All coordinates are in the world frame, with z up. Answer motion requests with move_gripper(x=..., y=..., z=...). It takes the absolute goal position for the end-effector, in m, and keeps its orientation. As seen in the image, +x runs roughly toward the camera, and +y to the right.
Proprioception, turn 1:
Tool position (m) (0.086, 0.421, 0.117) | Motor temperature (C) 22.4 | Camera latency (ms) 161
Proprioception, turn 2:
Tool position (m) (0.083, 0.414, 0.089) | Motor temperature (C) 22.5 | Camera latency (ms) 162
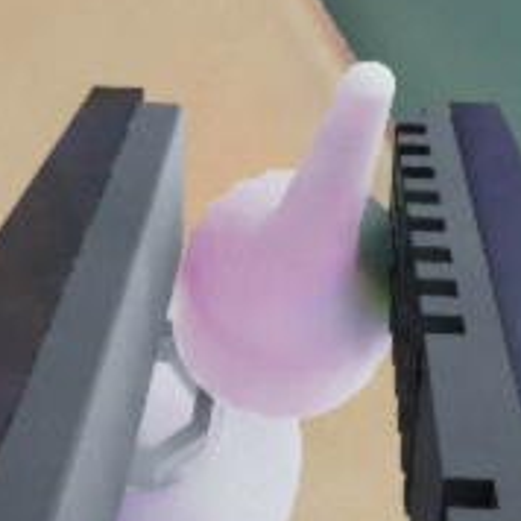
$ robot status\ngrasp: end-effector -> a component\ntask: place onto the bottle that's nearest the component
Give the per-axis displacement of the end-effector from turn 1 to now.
(-0.003, -0.007, -0.028)
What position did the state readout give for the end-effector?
(0.083, 0.414, 0.089)
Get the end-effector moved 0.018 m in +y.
move_gripper(x=0.083, y=0.432, z=0.089)
